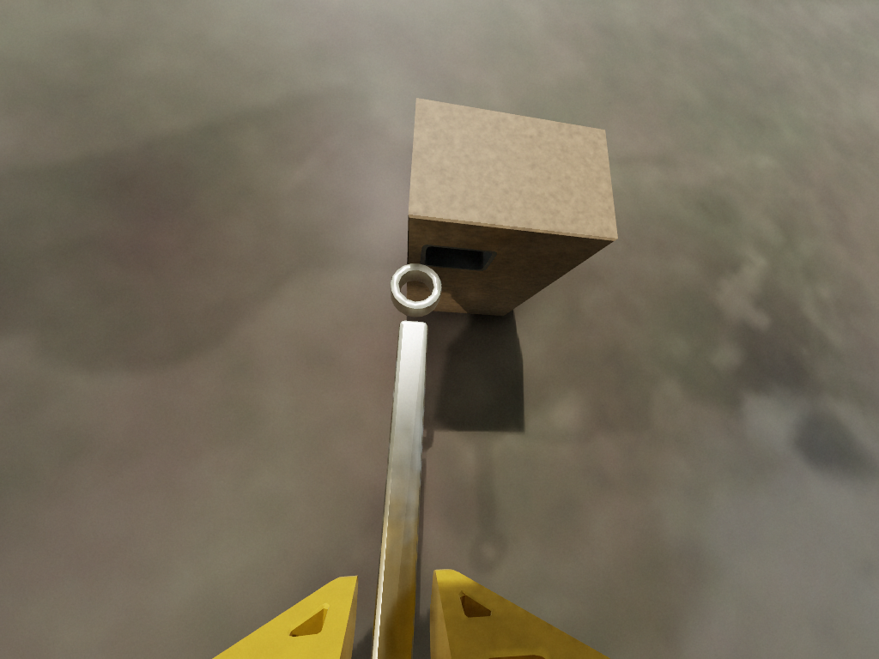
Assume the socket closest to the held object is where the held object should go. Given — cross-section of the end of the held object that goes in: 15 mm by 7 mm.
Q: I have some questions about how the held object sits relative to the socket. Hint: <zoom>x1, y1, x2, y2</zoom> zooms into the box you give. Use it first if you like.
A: <zoom>290, 200, 570, 480</zoom>
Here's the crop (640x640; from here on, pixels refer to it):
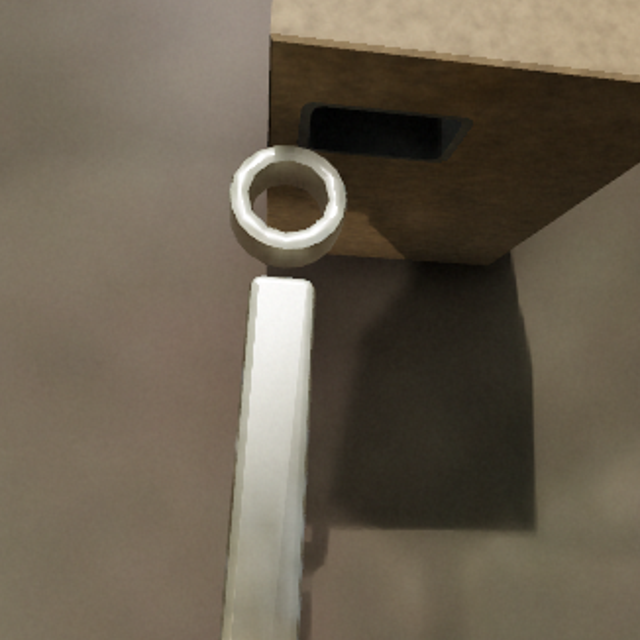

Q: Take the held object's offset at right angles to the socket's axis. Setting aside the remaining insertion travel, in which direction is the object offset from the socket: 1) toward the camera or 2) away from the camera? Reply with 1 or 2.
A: 1

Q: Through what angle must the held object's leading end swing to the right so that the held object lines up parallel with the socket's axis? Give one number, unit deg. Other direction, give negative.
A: 0

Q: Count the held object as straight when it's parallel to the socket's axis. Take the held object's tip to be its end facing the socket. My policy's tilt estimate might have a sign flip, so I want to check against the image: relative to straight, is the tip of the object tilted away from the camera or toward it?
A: The tip is tilted away from the camera.

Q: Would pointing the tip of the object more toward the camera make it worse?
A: No
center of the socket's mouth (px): (381, 135)
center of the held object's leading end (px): (290, 156)
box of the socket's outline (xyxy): [305, 105, 465, 160]
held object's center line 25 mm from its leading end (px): (278, 338)
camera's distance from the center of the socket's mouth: 8.7 cm
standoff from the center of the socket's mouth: 6 mm
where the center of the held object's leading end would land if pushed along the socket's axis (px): (293, 118)
